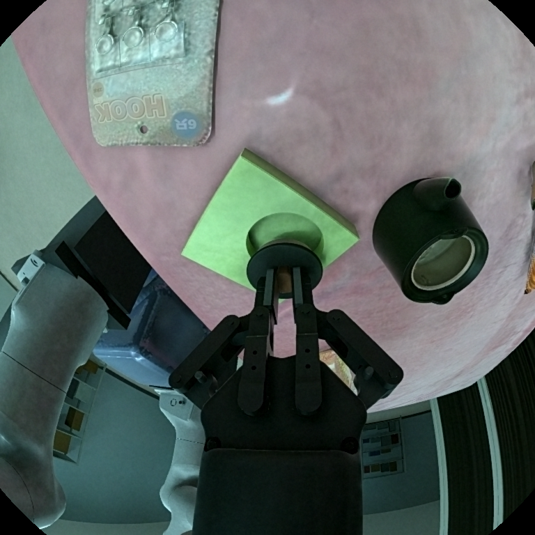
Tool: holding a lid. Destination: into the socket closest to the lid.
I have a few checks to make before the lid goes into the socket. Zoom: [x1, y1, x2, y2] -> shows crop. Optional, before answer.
[220, 190, 350, 320]
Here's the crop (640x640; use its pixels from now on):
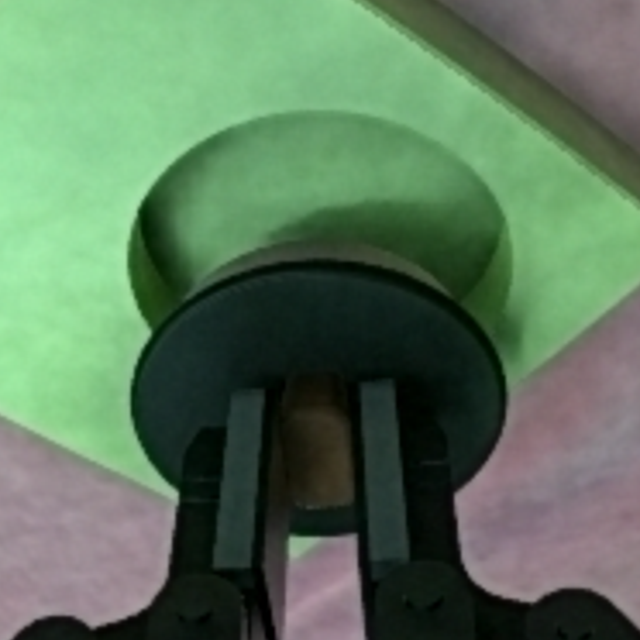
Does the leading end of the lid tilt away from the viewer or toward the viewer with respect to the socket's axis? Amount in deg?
Away, 2°
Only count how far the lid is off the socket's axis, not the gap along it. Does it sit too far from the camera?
Yes.
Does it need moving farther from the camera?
No.
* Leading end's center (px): (318, 360)
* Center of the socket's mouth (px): (320, 275)
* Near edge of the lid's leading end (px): (319, 236)
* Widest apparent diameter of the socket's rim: 386 px
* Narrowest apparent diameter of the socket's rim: 297 px
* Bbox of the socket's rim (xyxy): [127, 110, 513, 408]
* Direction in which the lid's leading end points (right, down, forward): [0.04, -0.68, 0.73]
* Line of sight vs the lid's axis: 42°
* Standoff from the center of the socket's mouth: 2.6 mm
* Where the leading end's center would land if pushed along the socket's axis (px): (318, 349)
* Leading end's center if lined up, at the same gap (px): (320, 285)
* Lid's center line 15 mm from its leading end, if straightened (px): (317, 426)
